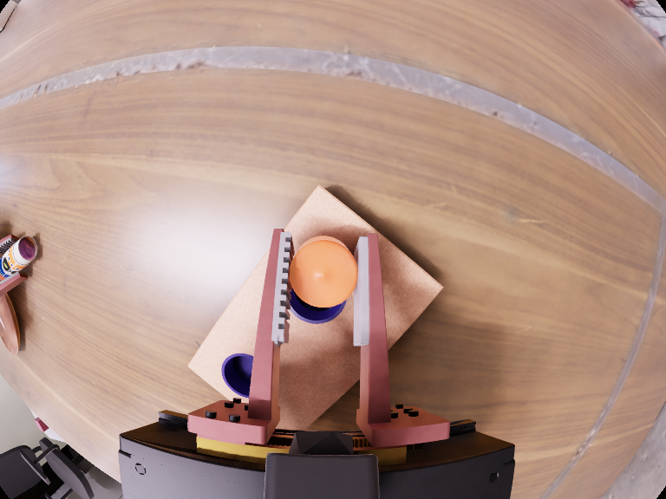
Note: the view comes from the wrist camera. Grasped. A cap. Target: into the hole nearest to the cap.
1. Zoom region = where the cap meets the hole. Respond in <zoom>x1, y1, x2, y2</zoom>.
<zoom>230, 160, 450, 380</zoom>
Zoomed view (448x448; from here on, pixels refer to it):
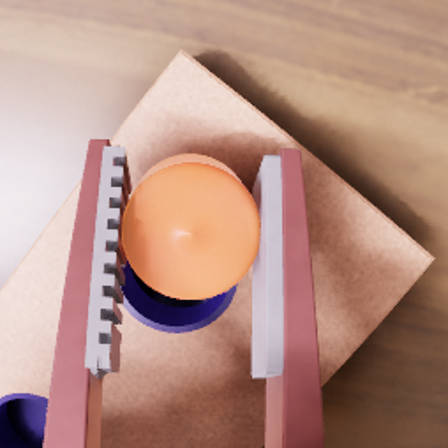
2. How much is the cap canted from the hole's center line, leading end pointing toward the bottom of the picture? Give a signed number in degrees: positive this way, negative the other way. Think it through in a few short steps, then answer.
Leading end at (190, 213)
20 mm back along its center line: (191, 229)
If it were straight, that would be at (181, 229)
The difference has a component of 0.0 px toward the bottom of the picture
At about 5.03 px/mm, that's 0.0 / 5.03 = 0.0 mm
Its tail end leans asin(0.0 / 20) = 0° that way
So: 0
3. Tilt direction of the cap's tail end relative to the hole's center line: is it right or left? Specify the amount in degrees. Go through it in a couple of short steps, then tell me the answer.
Leading end at (190, 213)
20 mm back along its center line: (191, 229)
If it were straight, that would be at (181, 229)
The difference has a component of 9.7 px right
At about 5.1 px/mm, that's 9.7 / 5.1 = 1.9 mm
Its tail end leans asin(1.9 / 20) = 5° that way, so its leading end points left
So: 5° right
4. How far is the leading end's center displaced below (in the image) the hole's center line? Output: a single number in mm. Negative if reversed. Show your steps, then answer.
Leading end at (190, 213), hole at (173, 272)
Gap along the axis ≈ 5.0 mm
Pushed straight in, it lands at (191, 209)
Its miss has a component of 63.4 px toward the top of the picture
Scale that way ≈ 4.06 px/mm
Offset = 63.4 / 4.06 = 15.6 mm
So: -15.6
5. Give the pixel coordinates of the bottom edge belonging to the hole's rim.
(174, 326)
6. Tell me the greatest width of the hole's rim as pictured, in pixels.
114
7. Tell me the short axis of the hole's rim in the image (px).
108
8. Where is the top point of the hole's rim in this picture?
(173, 216)
